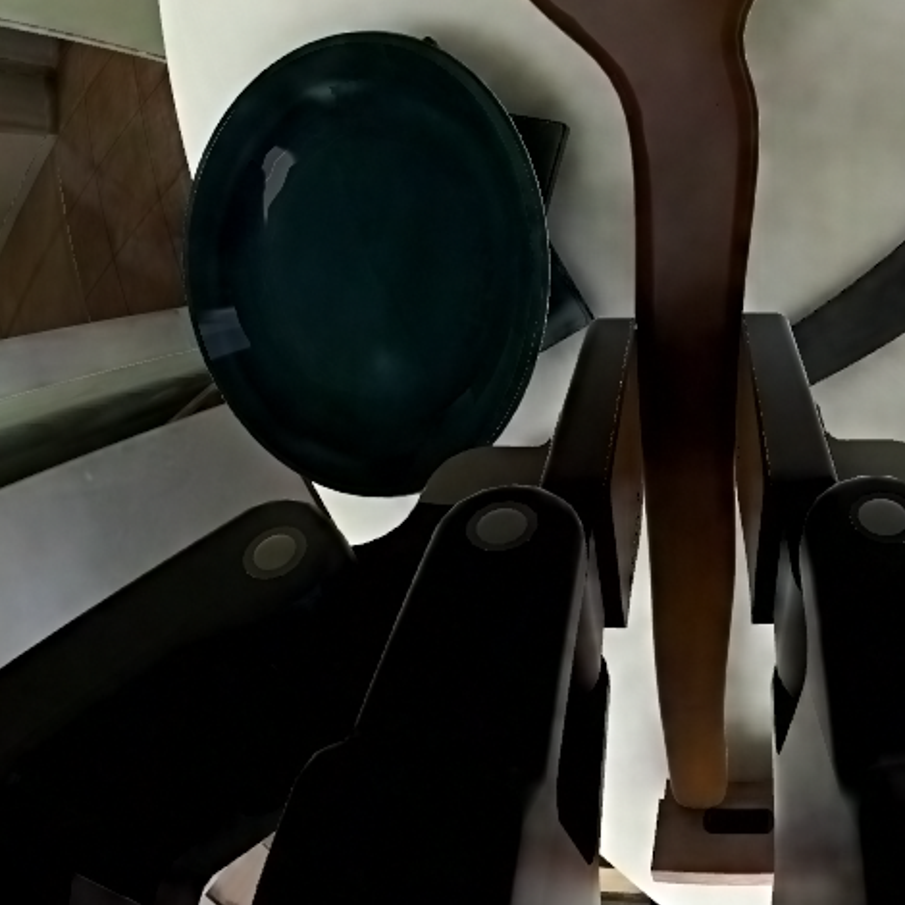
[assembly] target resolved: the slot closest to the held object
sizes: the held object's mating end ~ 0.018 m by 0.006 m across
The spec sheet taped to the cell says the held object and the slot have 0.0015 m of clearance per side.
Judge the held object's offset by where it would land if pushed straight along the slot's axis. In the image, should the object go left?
No

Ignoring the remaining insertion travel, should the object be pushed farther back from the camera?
No.

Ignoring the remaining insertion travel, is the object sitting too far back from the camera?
Yes.
